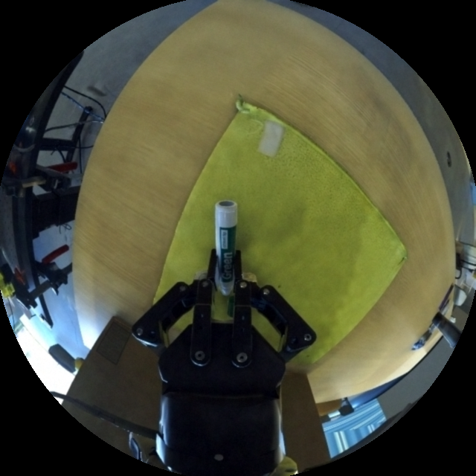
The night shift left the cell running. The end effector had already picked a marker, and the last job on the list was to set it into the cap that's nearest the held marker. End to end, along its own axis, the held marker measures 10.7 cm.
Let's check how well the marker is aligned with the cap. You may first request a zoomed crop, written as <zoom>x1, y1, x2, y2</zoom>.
<zoom>170, 250, 270, 350</zoom>
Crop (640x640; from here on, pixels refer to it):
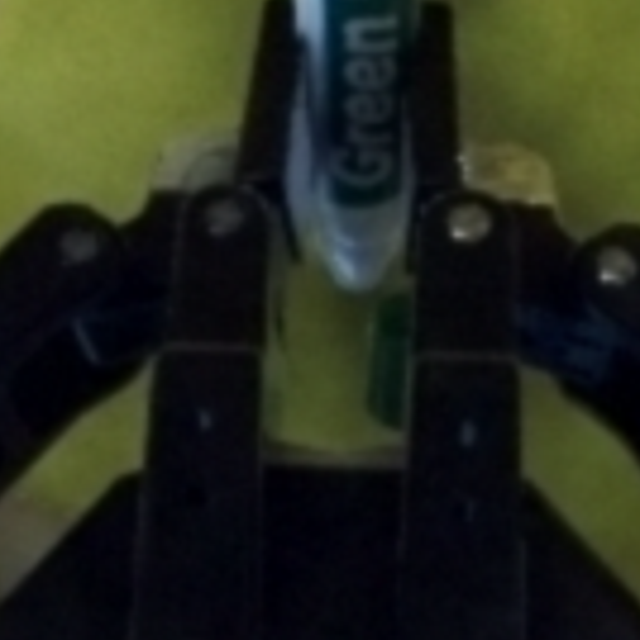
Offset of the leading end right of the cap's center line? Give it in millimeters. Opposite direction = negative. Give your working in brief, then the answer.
Leading end at (357,274), cap at (413,316)
Gap along the axis ≈ 11.9 mm
Pushed straight in, it lands at (358,323)
Its miss has a component of 55.3 px left
Scale that way ≈ 5.34 px/mm
Offset = 55.3 / 5.34 = 10.4 mm
Answer: -10.4
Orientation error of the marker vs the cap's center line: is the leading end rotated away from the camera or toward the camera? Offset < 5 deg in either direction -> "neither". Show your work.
Leading end at (357,274)
50 mm back along its center line: (357,64)
If it were straight, that would be at (357,26)
The difference has a component of 30.8 px toward the camera
At about 2.75 px/mm, that's 30.8 / 2.75 = 11.2 mm
Its rear end leans asin(11.2 / 50) = 13° that way, so its leading end points away from the camera
Answer: Away
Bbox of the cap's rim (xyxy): [374, 293, 452, 341]
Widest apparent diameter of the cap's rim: 78 px
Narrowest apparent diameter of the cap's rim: 48 px
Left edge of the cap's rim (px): (374,316)
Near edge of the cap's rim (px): (414,341)
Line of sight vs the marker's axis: 39 deg
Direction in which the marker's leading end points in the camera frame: [-0.04, 0.85, 0.53]
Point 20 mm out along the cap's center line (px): (415,232)
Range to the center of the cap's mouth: 20.7 cm
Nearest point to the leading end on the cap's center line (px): (414,268)
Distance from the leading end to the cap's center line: 10.6 mm
